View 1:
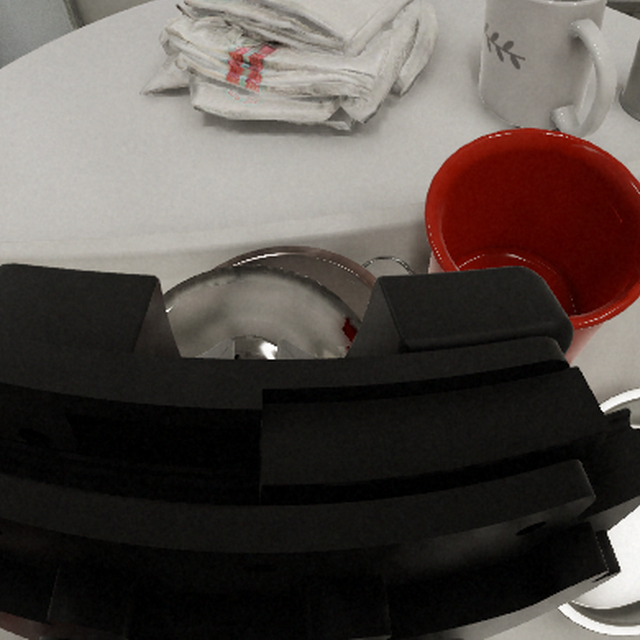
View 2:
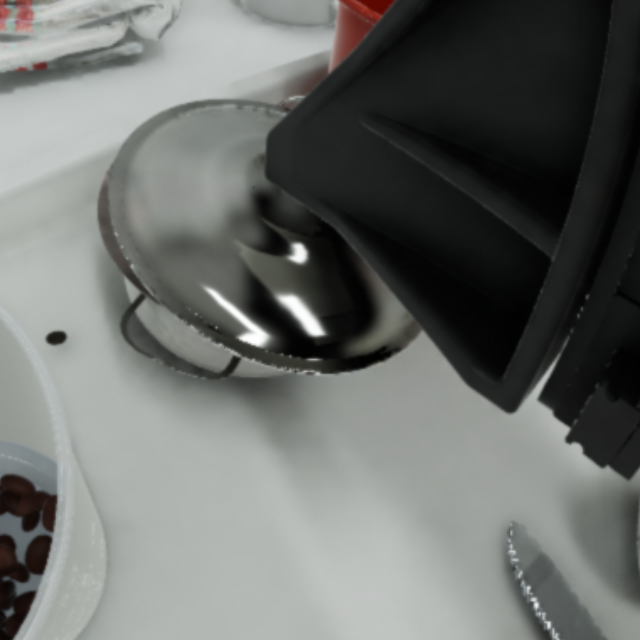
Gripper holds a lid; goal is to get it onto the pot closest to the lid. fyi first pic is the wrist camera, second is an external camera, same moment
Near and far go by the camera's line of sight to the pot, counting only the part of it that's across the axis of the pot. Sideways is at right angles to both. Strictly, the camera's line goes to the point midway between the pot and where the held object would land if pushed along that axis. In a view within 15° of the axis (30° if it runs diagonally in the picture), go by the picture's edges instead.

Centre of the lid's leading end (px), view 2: (287, 210)
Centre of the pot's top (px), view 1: (278, 346)
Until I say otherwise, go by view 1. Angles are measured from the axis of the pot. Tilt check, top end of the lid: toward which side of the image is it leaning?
Right
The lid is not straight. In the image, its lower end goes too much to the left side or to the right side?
left
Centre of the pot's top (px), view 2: (258, 194)
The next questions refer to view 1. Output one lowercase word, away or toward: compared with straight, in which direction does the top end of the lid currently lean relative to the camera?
toward
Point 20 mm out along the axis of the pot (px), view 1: (270, 323)
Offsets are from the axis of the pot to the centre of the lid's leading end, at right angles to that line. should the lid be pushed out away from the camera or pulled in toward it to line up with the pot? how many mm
pushed out away from the camera, 16.2 mm
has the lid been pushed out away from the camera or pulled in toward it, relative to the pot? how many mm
pulled in toward the camera, 16.2 mm
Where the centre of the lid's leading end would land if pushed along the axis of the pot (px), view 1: (257, 396)
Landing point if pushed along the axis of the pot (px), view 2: (280, 248)
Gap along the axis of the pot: 15.2 mm
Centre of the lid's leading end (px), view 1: (249, 382)
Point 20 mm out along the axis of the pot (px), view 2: (263, 143)
